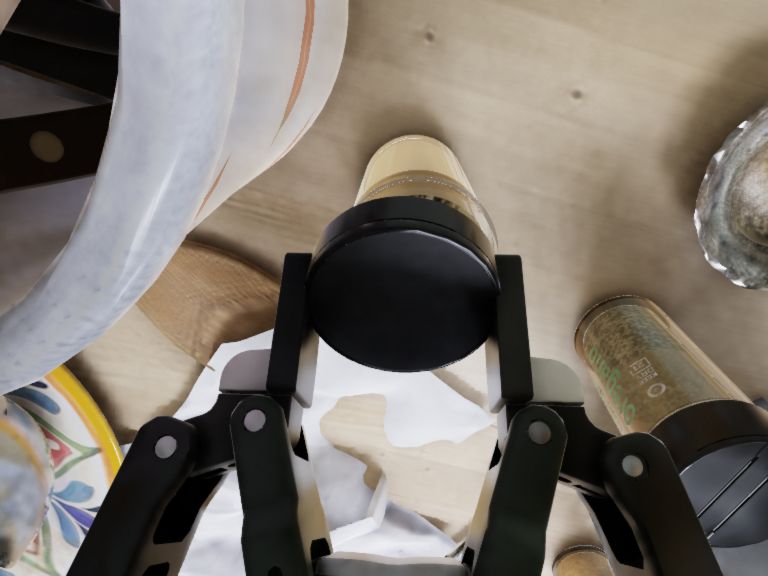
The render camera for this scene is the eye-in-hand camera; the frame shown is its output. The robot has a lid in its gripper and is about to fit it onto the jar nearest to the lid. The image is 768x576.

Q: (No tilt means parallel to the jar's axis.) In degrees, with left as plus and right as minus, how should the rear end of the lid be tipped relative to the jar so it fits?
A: -2°
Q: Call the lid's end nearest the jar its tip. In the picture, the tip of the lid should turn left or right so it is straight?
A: left
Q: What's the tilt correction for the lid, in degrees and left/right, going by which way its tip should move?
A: 2° left
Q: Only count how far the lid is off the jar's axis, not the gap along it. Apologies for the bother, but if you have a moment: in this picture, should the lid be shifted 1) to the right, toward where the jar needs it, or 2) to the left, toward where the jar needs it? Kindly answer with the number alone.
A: 1
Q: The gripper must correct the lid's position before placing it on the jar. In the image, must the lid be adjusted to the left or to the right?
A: To the right
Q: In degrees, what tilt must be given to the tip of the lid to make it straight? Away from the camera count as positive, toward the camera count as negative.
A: +15°
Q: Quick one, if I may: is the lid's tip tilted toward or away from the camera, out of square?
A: Toward
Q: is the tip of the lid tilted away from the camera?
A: no
